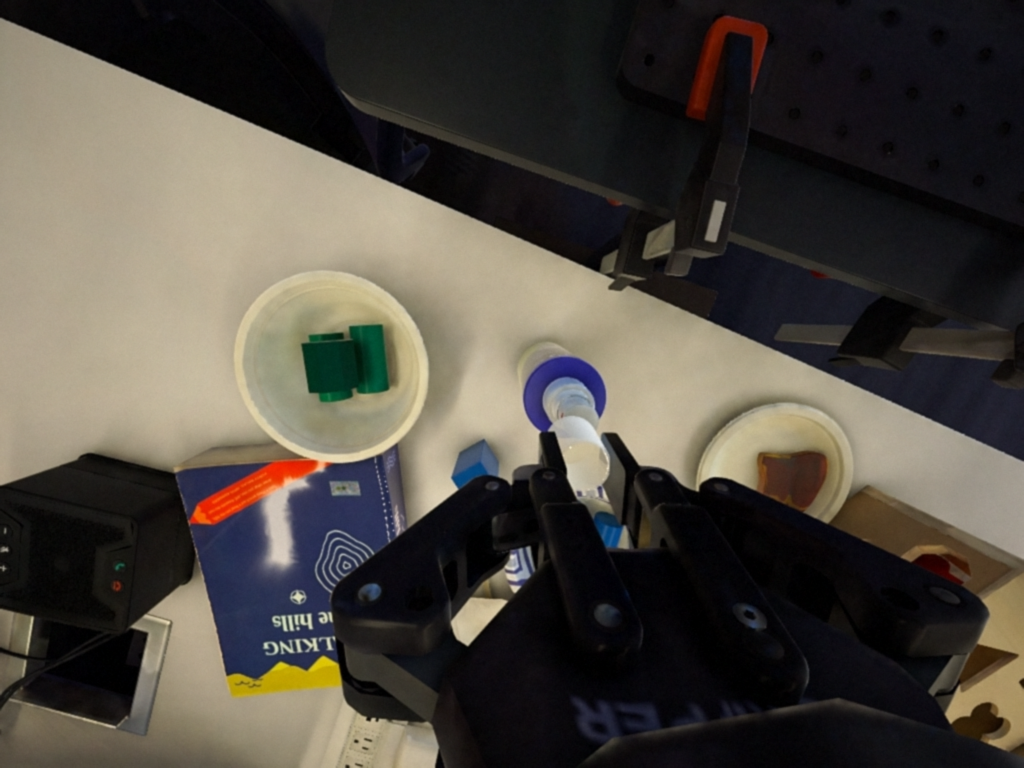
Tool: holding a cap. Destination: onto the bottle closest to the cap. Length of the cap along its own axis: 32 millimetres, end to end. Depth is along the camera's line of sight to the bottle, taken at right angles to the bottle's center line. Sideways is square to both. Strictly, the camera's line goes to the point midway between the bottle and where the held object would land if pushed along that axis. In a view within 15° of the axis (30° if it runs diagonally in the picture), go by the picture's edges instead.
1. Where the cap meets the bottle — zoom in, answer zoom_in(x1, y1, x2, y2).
zoom_in(500, 390, 620, 510)
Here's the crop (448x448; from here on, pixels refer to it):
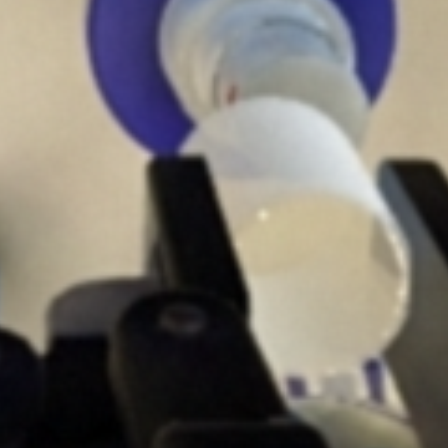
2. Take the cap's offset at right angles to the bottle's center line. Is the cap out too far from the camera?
Yes
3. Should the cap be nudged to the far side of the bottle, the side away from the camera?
No
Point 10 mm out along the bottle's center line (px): (318, 143)
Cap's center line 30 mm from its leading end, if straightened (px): (310, 282)
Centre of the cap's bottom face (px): (265, 190)
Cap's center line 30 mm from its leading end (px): (312, 281)
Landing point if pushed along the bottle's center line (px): (262, 185)
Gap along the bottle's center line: 2 mm
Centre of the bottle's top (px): (303, 120)
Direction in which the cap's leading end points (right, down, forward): [-0.02, -0.18, 0.98]
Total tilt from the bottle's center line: 0°
